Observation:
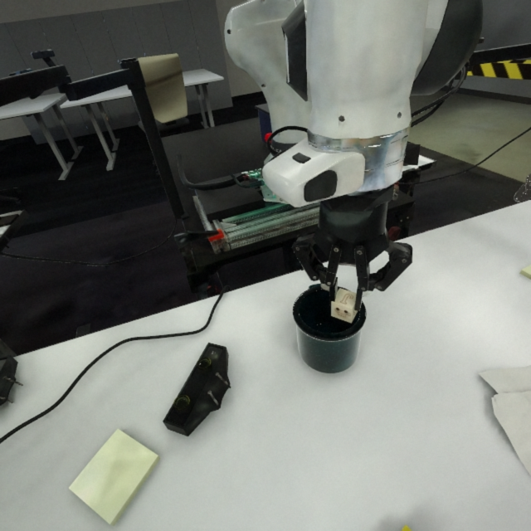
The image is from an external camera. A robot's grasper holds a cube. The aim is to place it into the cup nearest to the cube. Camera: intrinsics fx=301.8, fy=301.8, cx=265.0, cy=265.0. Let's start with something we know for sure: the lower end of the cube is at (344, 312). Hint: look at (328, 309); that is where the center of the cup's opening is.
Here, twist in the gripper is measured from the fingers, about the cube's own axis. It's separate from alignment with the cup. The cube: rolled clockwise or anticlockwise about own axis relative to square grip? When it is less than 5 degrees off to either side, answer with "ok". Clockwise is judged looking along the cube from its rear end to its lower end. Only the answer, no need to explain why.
clockwise

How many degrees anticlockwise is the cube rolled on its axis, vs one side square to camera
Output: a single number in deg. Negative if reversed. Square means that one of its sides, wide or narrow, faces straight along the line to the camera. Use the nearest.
-19

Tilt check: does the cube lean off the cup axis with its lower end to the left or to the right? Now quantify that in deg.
0 degrees

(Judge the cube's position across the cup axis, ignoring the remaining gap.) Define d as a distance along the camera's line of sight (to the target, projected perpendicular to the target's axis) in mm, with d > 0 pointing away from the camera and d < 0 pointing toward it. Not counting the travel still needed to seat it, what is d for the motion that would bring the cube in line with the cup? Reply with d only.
4

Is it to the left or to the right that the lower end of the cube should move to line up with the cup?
left

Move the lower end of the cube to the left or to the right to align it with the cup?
left

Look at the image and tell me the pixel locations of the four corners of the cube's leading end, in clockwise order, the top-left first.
(338, 302), (359, 309), (351, 323), (330, 316)

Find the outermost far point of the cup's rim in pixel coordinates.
(330, 288)

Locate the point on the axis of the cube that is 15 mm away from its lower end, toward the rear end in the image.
(345, 305)

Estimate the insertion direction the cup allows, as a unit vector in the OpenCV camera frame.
[0.12, 0.78, 0.62]

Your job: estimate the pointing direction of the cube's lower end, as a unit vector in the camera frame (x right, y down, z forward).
[0.13, 0.77, 0.62]

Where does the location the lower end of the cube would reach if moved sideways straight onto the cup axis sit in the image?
(328, 308)

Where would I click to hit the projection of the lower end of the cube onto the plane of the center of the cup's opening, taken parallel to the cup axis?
(344, 312)
